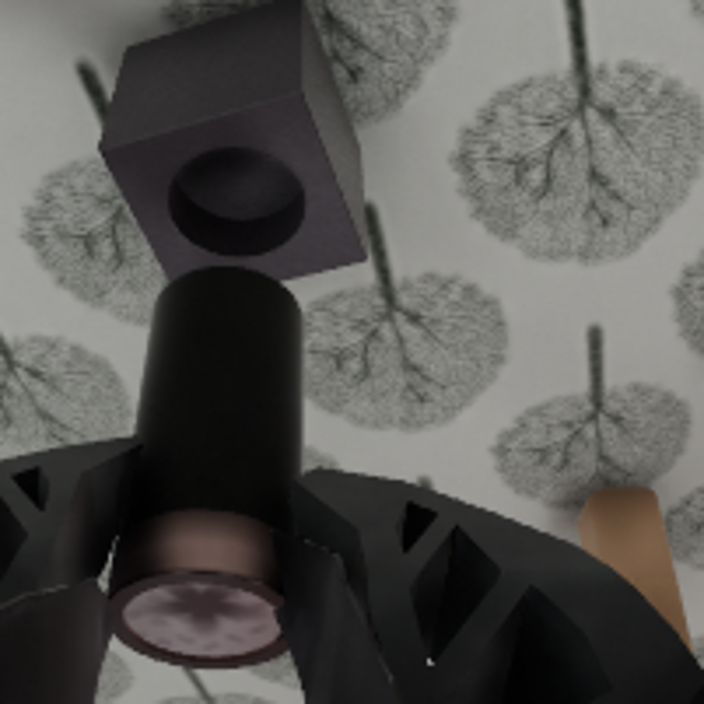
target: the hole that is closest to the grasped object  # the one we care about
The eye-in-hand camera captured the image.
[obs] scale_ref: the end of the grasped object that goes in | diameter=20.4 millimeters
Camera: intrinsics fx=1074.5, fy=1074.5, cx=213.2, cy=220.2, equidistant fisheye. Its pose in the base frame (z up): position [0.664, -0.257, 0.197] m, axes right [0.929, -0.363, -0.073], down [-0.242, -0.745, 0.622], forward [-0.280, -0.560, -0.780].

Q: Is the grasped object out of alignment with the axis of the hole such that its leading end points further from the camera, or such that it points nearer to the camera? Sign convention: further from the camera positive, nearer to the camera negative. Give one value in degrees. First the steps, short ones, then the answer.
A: If it were straight, the grasped object would be seen about 44° from end-on
It's seen about 44° from end-on
Its back end leans 44 - 44 = 0°
=> 0
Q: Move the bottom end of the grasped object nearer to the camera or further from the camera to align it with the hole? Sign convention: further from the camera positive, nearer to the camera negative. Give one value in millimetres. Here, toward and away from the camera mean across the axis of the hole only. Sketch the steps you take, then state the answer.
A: Leading end at [227, 322], hole at [236, 204]
Gap along the axis ≈ 31.7 mm
Pushed straight in, it lands at [240, 181]
Its miss has a component of 23.2 px nearer to the camera
Scale that way ≈ 5.07 px/mm
Offset = 23.2 / 5.07 = 4.6 mm
=> 4.6
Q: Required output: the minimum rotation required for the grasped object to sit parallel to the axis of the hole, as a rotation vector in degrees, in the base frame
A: [-1, 0, 0]
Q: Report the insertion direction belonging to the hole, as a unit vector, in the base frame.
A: [0.00, 0.00, -1.00]
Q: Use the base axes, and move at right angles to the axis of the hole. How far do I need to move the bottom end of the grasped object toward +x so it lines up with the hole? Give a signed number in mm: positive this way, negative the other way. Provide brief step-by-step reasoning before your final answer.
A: Move to the right ≈ -0.2 mm, along [0.91, -0.42, 0.00]
Move further from the camera ≈ 4.6 mm, along [-0.42, -0.91, 0.00]
x: -0.2 × 0.91 + 4.6 × -0.42 = -2.1 mm
=> -2.1
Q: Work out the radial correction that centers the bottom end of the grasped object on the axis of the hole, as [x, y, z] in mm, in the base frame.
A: [-2.1, -4.1, 0.0]
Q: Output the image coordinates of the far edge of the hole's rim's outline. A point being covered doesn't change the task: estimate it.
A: [232, 257]
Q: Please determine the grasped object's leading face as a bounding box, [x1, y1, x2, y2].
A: [151, 265, 303, 374]
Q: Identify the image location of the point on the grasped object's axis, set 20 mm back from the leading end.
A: [218, 438]
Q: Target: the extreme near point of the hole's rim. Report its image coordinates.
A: [241, 147]
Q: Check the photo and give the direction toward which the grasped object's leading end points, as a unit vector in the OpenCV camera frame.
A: [0.06, -0.63, 0.78]
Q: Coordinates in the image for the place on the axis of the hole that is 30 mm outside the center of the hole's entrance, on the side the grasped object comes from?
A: [224, 337]
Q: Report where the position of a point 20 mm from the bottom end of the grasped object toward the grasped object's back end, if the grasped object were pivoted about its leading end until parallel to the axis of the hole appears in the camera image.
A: [216, 437]
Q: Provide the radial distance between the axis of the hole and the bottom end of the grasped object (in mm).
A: 4.6
